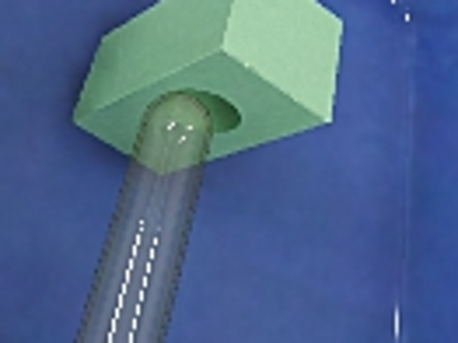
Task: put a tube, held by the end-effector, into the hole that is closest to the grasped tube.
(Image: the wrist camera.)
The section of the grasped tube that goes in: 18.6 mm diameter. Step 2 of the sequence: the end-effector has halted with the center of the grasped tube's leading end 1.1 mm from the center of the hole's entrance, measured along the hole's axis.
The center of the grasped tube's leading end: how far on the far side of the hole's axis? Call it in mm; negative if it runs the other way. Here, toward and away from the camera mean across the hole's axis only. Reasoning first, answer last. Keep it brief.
Leading end at (184, 97), hole at (201, 111)
Gap along the axis ≈ 1.1 mm
Pushed straight in, it lands at (185, 94)
Its miss has a component of 12.1 px nearer to the camera
Scale that way ≈ 1.81 px/mm
Offset = 12.1 / 1.81 = 6.7 mm
Answer: -6.7
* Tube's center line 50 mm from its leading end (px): (134, 288)
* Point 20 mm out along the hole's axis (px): (184, 178)
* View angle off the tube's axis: 61 degrees
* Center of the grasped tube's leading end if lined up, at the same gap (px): (200, 114)
